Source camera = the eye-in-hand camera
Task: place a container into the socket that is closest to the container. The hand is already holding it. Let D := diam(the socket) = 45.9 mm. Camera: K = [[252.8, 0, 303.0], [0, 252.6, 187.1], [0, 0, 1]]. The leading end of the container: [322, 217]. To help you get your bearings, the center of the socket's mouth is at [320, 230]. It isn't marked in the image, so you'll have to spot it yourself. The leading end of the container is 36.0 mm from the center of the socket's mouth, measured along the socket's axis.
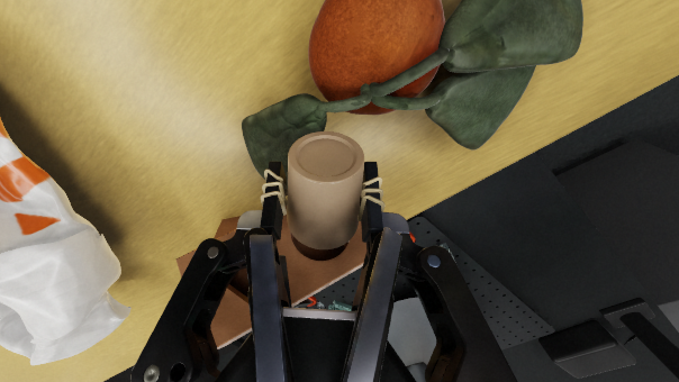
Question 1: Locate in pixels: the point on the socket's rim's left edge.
[290, 225]
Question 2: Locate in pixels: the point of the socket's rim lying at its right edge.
[350, 234]
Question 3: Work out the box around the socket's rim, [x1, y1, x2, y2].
[290, 202, 350, 260]
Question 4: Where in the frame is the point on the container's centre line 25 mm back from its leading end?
[323, 192]
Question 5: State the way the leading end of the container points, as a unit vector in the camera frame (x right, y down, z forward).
[0.03, 0.64, 0.76]
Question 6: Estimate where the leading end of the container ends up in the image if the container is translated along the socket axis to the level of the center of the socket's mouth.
[320, 232]
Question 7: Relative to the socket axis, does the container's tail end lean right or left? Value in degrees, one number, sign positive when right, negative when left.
-3
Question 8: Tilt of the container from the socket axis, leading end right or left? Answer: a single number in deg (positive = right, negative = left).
3
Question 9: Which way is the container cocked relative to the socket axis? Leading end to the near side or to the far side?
Near side
